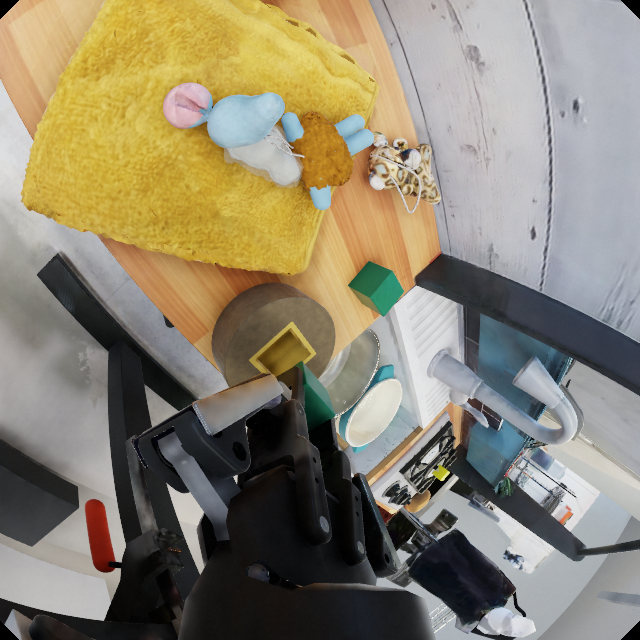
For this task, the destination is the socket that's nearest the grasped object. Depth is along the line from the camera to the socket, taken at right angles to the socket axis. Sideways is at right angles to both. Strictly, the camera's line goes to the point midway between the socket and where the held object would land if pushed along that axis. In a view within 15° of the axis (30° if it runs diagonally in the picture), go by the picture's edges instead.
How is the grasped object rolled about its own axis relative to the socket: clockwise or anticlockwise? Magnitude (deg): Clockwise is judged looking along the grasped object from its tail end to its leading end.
2° anticlockwise

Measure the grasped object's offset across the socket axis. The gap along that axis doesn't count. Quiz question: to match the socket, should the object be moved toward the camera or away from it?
Toward it

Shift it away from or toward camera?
Toward

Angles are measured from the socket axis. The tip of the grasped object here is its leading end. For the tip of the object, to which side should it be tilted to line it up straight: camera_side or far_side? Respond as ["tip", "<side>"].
["tip", "camera_side"]

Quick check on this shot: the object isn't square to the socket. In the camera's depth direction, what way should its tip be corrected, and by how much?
Toward the camera, 23°

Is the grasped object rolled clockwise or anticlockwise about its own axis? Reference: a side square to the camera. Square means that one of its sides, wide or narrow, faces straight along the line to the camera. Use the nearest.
anticlockwise

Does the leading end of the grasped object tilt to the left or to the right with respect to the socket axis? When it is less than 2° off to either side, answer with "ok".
right

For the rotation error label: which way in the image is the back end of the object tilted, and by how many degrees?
Left, 15°

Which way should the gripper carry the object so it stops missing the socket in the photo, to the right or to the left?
It should carry it to the right.

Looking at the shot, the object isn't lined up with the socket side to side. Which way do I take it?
Right

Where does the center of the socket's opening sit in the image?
[284, 356]

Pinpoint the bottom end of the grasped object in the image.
[297, 388]

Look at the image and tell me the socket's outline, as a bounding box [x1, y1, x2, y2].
[255, 327, 311, 383]

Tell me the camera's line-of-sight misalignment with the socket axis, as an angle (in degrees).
43

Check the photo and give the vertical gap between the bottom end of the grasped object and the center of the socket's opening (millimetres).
23

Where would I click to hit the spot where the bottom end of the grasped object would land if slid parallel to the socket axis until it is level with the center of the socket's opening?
[280, 369]

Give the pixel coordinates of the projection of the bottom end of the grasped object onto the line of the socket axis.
[301, 375]
